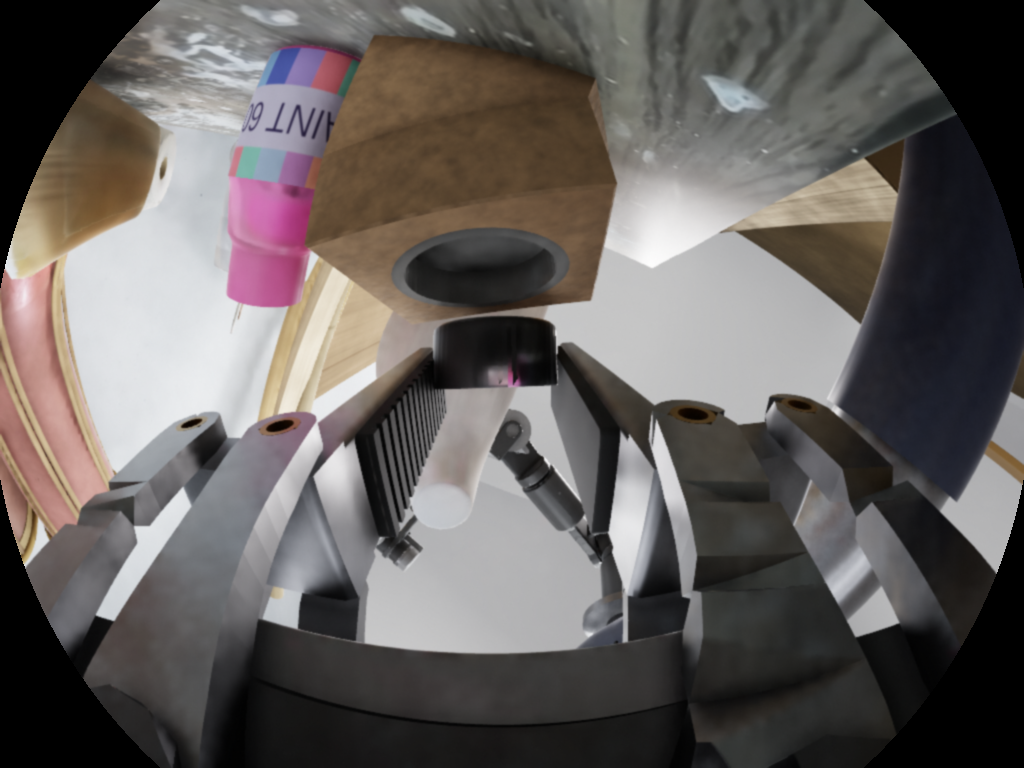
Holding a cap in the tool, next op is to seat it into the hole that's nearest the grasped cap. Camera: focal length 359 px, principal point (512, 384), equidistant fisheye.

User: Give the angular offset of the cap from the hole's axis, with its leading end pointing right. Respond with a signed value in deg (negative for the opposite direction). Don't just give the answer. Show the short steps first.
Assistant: Leading end at (494, 326)
10 mm back along its center line: (495, 361)
If it were straight, that would be at (497, 360)
The difference has a component of 1.7 px left
At about 3.52 px/mm, that's 1.7 / 3.52 = 0.5 mm
Its back end leans asin(0.5 / 10) = 3° that way, so its leading end points right
=> 3
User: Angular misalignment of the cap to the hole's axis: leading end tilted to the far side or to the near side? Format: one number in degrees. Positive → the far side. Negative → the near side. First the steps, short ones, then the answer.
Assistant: Leading end at (494, 326)
10 mm back along its center line: (495, 361)
If it were straight, that would be at (497, 360)
The difference has a component of 1.0 px to the far side
At about 0.73 px/mm, that's 1.0 / 0.73 = 1.4 mm
Its back end leans asin(1.4 / 10) = 8° that way, so its leading end points to the near side
=> -8
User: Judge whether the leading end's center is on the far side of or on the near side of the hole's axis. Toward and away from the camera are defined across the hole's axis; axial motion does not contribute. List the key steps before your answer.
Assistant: Leading end at (494, 326), hole at (480, 275)
Gap along the axis ≈ 8.0 mm
Pushed straight in, it lands at (492, 301)
Its miss has a component of 25.9 px to the far side
Scale that way ≈ 1.45 px/mm
Offset = 25.9 / 1.45 = 17.9 mm
=> far side
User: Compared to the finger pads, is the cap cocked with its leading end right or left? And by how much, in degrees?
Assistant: 0°
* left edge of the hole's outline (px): (406, 283)
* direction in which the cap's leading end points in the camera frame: [-0.04, -1.00, 0.00]
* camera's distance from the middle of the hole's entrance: 9.0 cm
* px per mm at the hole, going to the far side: 1.7
